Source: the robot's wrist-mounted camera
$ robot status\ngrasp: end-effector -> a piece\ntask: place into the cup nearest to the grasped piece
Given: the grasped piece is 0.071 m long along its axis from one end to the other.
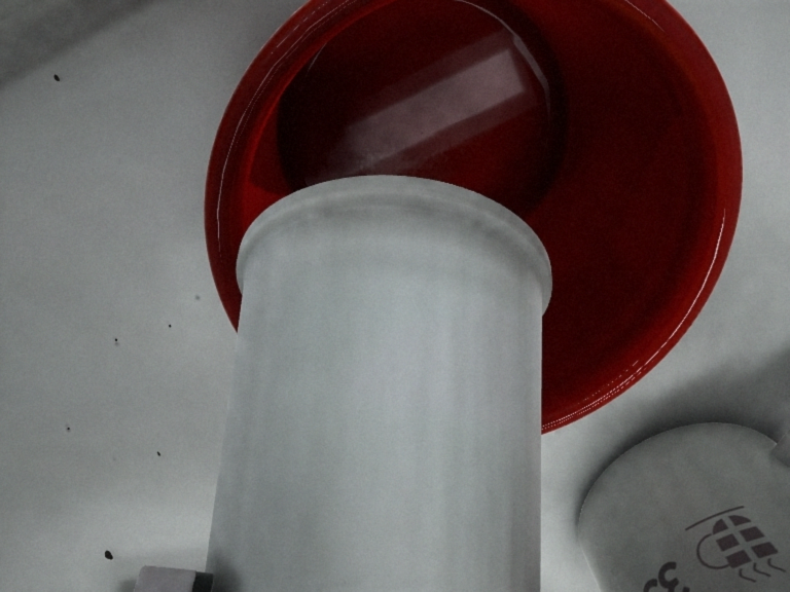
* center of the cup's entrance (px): [480, 241]
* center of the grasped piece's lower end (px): [394, 280]
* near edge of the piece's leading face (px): [318, 180]
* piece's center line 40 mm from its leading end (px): [374, 563]
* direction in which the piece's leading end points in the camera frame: [0.06, -0.83, 0.55]
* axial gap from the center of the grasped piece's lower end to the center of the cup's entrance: 15 mm
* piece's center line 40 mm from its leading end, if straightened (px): [427, 453]

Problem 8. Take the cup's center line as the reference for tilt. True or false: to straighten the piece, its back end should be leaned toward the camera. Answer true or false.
true

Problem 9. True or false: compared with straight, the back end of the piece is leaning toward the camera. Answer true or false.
false

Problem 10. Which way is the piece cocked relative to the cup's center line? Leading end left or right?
right

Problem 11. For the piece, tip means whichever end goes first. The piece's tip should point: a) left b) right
a

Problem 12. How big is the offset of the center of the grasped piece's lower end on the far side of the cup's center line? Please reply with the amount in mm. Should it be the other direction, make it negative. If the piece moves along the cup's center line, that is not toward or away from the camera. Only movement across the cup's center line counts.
-6
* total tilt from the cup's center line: 32°
